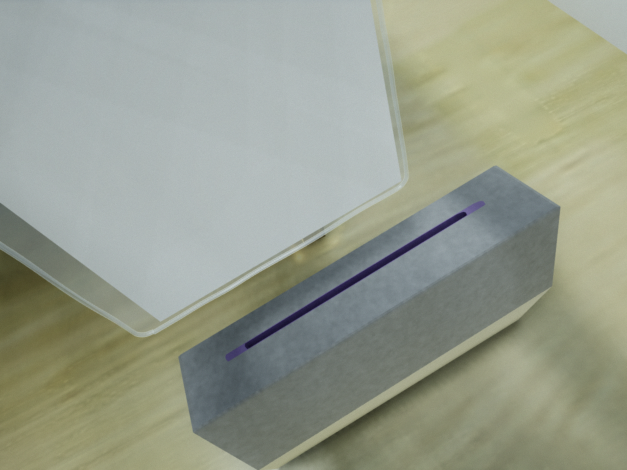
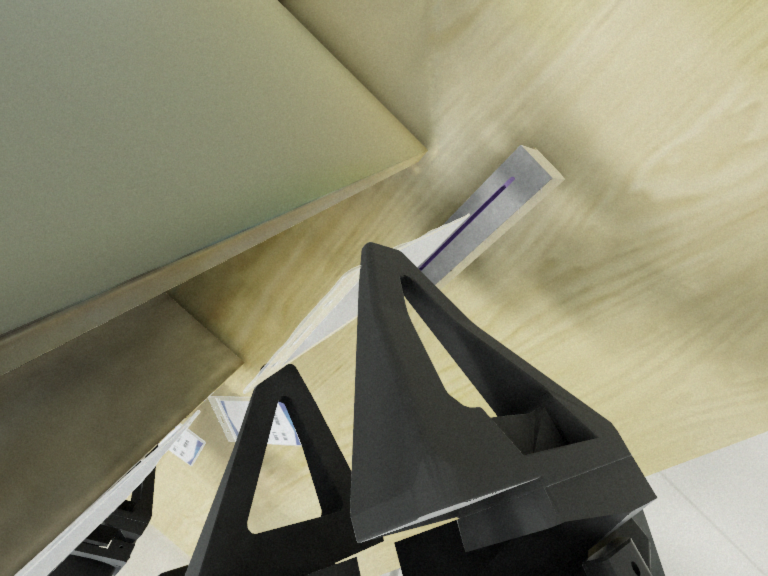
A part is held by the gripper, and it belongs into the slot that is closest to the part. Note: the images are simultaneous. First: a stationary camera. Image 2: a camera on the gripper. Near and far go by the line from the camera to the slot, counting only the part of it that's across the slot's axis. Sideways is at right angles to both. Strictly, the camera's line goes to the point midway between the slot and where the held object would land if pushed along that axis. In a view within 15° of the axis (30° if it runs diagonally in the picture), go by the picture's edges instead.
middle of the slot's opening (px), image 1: [357, 278]
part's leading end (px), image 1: [280, 260]
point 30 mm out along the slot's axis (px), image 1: [324, 208]
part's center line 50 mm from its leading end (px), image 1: [166, 87]
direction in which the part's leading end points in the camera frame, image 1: [0.29, 0.57, 0.77]
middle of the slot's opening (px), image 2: [458, 231]
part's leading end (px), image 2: [426, 258]
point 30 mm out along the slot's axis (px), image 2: [437, 236]
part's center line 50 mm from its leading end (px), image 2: [385, 282]
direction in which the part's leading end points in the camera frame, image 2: [0.48, -0.30, 0.83]
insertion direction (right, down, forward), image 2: [0.55, -0.22, 0.80]
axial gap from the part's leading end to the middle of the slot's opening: 25.8 mm
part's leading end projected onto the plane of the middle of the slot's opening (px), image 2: [444, 251]
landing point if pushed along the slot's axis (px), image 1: [315, 313]

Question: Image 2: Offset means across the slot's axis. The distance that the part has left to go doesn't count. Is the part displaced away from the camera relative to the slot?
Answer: Yes

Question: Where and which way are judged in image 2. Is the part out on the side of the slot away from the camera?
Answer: Yes

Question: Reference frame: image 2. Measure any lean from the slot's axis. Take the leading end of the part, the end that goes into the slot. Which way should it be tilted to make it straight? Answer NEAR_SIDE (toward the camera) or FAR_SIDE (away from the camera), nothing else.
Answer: NEAR_SIDE

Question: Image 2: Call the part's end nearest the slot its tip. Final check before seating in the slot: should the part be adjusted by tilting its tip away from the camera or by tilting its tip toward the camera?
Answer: It should be adjusted by tilting its tip 3° toward the camera.

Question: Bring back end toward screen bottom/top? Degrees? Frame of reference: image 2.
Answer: Toward screen top, 6°

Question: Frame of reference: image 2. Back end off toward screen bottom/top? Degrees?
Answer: Toward screen bottom, 6°

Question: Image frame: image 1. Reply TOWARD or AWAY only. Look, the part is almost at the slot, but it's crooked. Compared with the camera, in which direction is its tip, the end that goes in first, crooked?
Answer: AWAY
